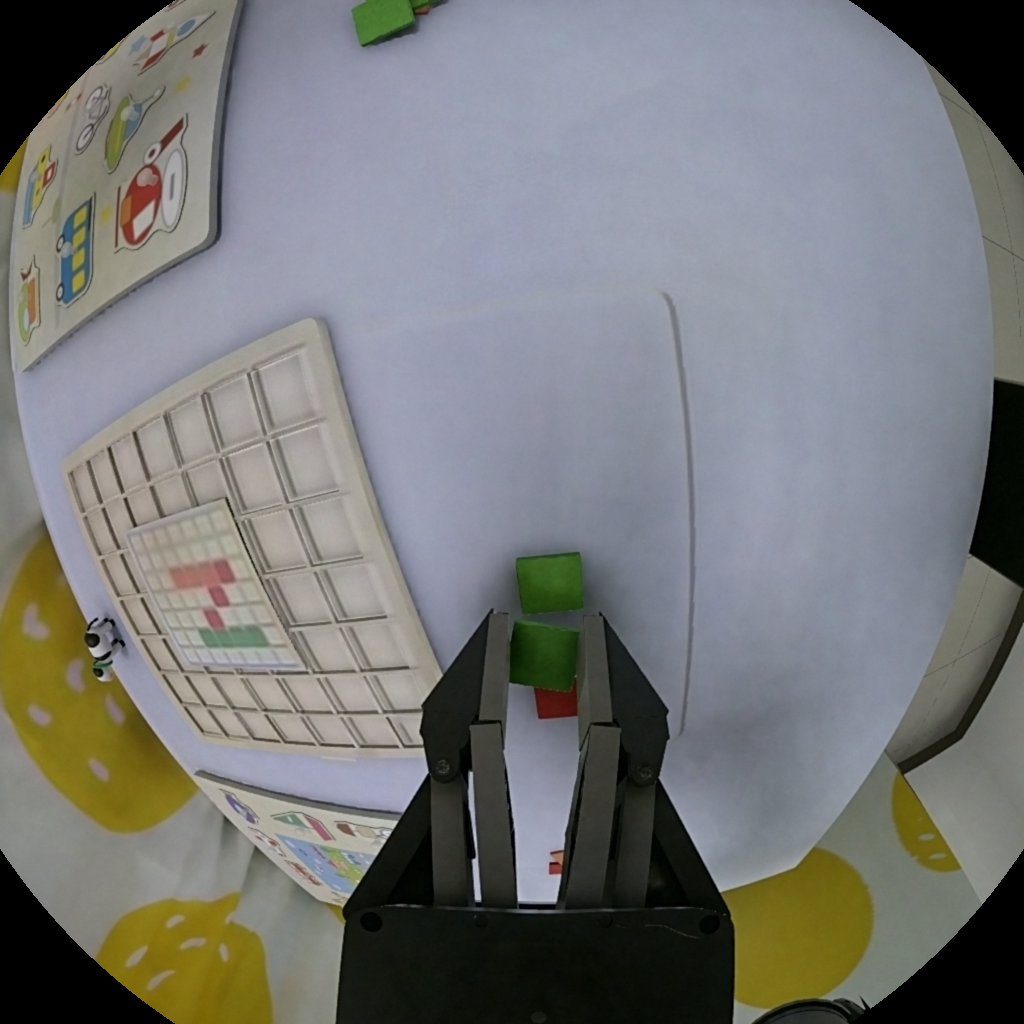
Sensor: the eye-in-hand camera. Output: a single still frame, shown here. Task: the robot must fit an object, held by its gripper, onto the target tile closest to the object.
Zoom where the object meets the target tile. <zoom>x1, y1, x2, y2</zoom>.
<zoom>440, 510, 630, 700</zoom>
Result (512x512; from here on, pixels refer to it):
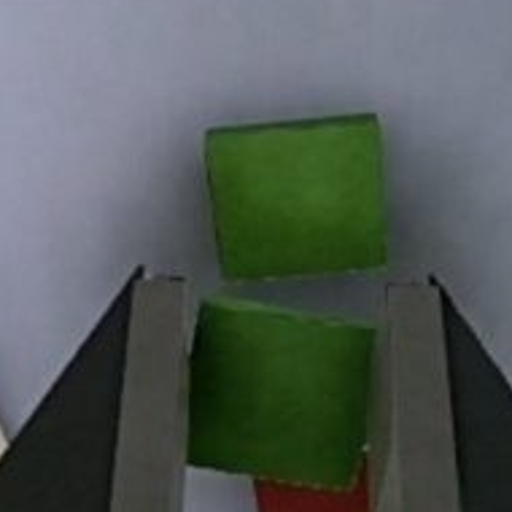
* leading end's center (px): (279, 391)
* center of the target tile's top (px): (298, 205)
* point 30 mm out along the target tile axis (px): (308, 324)
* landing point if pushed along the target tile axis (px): (275, 281)
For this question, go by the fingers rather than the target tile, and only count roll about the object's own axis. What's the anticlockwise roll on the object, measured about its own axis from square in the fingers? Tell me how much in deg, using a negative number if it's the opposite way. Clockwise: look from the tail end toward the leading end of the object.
-9.5
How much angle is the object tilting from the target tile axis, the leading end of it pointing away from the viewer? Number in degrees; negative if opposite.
8.6
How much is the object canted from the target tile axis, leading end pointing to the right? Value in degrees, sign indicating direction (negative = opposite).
0.0
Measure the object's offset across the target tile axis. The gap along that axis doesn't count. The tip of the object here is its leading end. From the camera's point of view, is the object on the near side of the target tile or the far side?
The far side.
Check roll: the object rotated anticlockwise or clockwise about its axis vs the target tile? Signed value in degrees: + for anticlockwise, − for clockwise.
-16.6
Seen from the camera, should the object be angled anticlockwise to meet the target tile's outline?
Yes
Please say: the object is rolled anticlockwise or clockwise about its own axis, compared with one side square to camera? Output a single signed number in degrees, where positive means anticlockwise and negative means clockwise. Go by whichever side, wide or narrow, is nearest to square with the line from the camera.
-13.1
